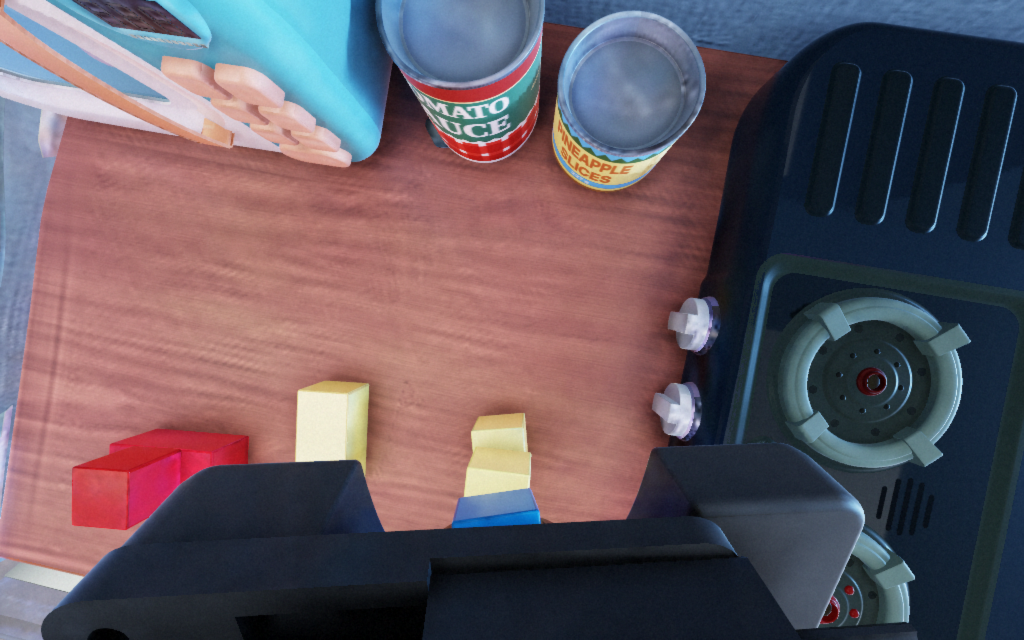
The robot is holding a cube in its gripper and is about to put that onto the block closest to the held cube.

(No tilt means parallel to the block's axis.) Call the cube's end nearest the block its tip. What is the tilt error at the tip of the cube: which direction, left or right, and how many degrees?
Left, 4°
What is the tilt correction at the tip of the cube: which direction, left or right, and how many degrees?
Right, 4°
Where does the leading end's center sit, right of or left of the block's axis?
right
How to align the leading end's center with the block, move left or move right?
left
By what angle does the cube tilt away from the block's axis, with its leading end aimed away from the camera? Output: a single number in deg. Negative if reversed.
12
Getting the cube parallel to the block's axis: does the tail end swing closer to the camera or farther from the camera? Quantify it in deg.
farther, 12 degrees
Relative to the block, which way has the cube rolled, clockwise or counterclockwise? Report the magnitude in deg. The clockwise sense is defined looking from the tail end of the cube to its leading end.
counterclockwise, 12 degrees
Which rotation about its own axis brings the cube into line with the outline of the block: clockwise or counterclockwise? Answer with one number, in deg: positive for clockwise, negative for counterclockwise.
12
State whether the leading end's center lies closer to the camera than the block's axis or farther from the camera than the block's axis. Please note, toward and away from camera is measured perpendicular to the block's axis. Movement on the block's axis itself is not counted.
closer
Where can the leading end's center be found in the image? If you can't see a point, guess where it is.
(498, 530)
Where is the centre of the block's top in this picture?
(495, 501)
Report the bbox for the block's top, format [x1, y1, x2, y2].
[460, 467, 531, 535]
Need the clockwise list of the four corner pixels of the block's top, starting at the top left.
(465, 467), (531, 474), (525, 535), (460, 528)
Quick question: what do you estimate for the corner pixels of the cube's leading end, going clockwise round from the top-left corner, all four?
(457, 497), (531, 486), (540, 563), (464, 575)
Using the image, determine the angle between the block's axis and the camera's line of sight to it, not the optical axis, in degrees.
27 degrees
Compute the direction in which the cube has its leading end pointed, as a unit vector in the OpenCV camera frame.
[-0.06, 0.17, 0.98]
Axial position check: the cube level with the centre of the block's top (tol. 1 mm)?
no
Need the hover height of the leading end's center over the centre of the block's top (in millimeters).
29.2 mm
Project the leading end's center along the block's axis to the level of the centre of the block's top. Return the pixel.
(503, 495)
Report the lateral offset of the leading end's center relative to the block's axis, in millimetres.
5.0 mm
